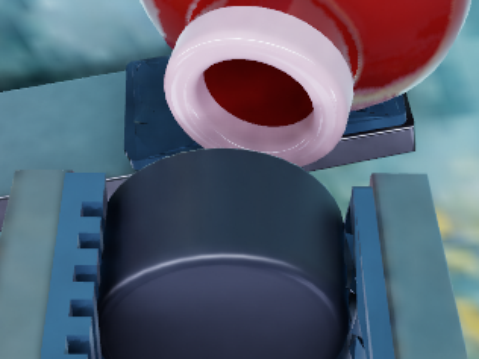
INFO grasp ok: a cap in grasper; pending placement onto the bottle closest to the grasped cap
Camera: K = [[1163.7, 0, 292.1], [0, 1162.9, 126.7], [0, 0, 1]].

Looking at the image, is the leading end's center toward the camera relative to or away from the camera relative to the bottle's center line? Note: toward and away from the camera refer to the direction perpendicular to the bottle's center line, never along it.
away
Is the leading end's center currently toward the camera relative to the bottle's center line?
no
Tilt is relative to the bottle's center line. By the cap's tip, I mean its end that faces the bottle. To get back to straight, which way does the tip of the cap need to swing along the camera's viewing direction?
Toward the camera
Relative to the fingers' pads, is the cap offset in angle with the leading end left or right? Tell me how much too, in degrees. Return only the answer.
0°
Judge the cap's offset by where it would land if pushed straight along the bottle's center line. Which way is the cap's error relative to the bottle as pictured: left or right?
Right
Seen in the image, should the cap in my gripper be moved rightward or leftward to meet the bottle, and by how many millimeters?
Leftward, 1.2 mm
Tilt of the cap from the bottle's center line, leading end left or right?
left
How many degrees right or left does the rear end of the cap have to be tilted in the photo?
13° left.
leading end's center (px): (222, 233)
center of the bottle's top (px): (251, 109)
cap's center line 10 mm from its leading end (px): (222, 307)
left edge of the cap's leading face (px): (101, 215)
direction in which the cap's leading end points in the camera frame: [-0.04, -0.68, 0.73]
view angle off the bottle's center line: 48°
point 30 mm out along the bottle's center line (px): (181, 323)
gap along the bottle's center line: 17.0 mm
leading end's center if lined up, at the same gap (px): (214, 222)
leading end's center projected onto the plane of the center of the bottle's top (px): (258, 120)
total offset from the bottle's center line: 1.9 mm
